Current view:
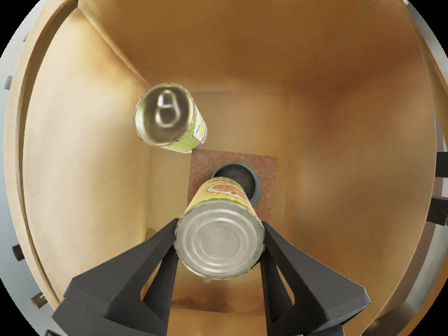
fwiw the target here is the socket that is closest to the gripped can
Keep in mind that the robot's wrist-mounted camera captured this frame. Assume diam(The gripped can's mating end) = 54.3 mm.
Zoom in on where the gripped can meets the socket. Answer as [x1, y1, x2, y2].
[150, 150, 290, 290]
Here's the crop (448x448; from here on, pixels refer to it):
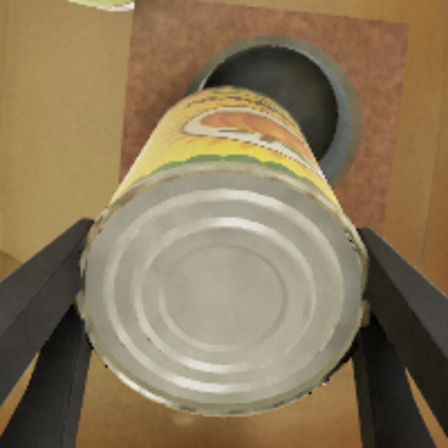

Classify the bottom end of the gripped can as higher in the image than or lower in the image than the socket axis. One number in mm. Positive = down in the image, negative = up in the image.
12.3

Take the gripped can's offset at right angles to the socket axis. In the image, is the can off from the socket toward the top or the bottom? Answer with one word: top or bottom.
bottom

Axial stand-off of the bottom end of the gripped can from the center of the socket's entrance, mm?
Can't tell exactly from nearly end-on: probably 4 to 23 mm. A look from the side would help.

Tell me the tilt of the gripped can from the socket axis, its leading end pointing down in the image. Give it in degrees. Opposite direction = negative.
-4

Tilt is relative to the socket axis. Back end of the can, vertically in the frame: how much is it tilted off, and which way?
4°, down

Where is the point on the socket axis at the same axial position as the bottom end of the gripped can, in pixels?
(272, 130)

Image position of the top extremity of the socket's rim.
(271, 44)

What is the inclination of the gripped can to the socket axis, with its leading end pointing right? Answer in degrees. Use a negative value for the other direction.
-1

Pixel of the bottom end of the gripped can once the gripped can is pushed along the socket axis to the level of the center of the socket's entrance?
(228, 161)

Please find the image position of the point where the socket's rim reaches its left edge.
(189, 126)

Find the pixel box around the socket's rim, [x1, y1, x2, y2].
[189, 45, 351, 205]

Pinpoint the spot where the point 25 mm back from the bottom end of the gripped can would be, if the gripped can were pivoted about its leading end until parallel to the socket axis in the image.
(225, 185)

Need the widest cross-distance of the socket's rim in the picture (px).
163 px

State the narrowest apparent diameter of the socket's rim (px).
159 px

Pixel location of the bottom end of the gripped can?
(227, 166)

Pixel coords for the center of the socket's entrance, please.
(271, 126)
